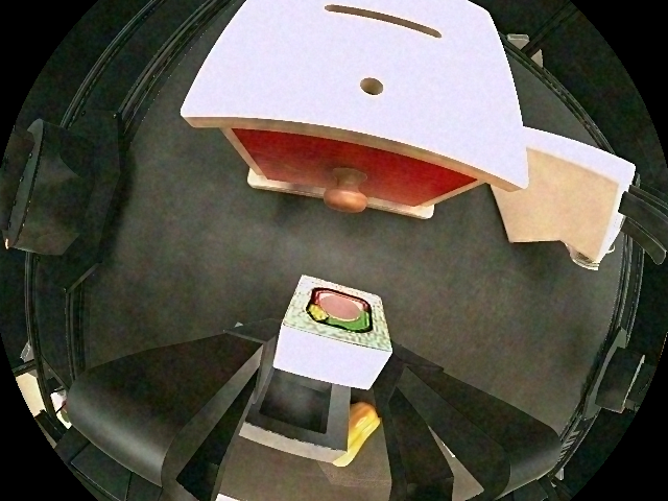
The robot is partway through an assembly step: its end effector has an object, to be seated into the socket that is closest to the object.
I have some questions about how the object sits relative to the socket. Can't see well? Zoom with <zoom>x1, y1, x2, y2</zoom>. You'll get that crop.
<zoom>120, 210, 400, 490</zoom>
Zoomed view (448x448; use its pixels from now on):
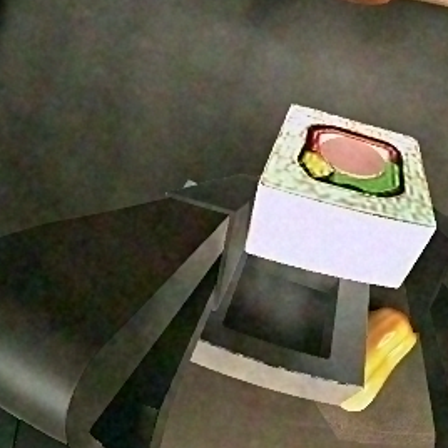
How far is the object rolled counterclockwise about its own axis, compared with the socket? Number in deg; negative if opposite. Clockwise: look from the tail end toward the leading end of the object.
+1
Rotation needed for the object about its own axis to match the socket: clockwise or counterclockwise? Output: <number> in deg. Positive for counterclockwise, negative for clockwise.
-1
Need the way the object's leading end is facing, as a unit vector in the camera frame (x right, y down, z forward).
[-0.28, 0.90, 0.33]
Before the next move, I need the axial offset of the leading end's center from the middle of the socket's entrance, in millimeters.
56 mm
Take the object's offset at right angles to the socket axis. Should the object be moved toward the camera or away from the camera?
away from the camera
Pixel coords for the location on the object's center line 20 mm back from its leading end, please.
[352, 162]
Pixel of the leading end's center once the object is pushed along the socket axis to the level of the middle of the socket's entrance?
[272, 316]
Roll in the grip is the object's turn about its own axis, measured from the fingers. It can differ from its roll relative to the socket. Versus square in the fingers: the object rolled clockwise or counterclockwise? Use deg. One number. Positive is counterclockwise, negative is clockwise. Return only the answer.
-2
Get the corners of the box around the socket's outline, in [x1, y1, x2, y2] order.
[221, 246, 340, 360]
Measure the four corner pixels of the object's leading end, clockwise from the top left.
[276, 163], [391, 194], [398, 290], [243, 253]
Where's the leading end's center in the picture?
[329, 221]
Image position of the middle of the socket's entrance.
[286, 301]
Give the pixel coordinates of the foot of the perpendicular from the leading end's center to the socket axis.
[345, 204]
